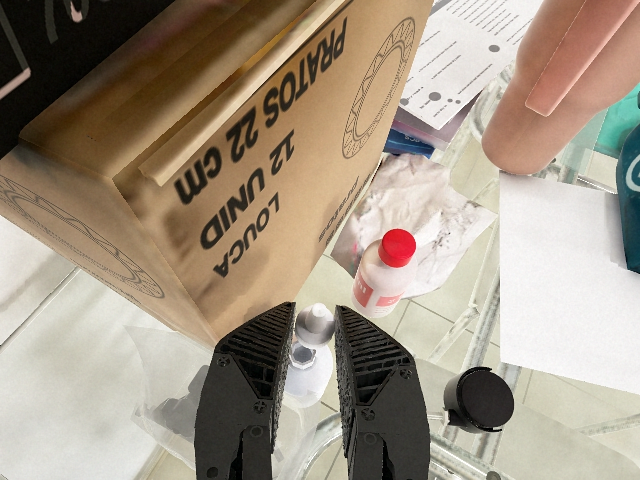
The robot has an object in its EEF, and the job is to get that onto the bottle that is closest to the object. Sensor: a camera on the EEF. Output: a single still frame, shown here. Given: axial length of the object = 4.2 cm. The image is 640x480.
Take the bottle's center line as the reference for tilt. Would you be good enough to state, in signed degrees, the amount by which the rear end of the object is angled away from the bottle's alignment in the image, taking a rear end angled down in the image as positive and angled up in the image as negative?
+5°
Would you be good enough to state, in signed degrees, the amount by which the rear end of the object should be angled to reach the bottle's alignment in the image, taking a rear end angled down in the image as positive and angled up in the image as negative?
-5°
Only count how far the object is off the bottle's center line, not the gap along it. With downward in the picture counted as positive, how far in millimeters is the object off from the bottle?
-6 mm
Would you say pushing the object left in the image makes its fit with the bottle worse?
No
